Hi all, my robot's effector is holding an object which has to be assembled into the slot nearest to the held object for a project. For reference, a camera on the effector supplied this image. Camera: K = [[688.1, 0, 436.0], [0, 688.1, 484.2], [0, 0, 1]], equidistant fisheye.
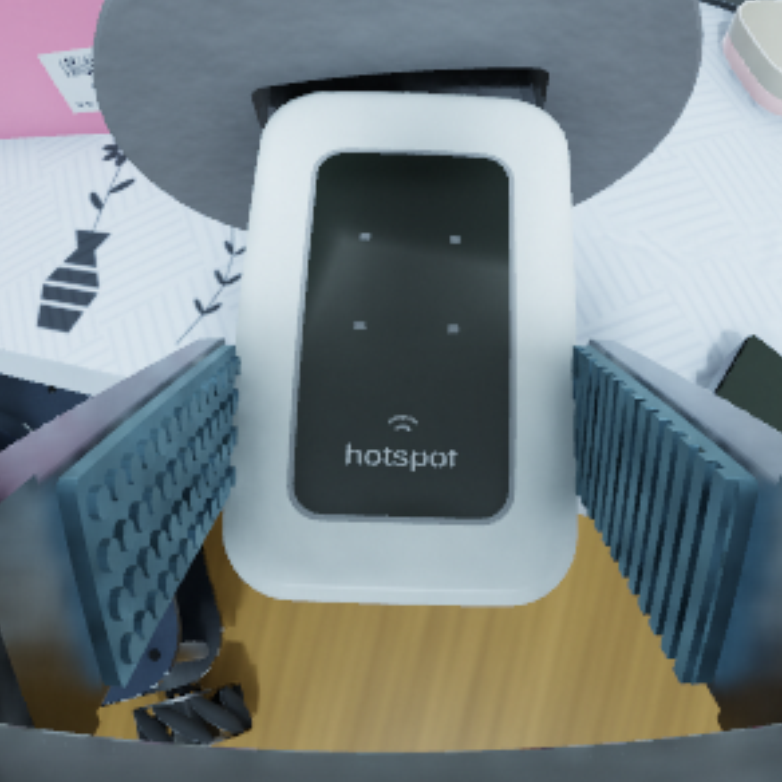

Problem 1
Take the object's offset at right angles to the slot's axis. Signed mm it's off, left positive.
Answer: -3 mm
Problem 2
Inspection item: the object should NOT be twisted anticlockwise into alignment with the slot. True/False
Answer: False
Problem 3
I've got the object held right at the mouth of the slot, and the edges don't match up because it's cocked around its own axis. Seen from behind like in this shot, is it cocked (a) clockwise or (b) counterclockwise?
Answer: a
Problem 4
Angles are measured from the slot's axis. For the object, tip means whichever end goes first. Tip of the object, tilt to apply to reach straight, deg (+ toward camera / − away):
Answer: -6°
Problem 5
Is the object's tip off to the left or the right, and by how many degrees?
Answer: The right, 6°
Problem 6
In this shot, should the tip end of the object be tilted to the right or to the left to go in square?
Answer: It should be tilted to the left.
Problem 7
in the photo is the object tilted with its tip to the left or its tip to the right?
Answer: right
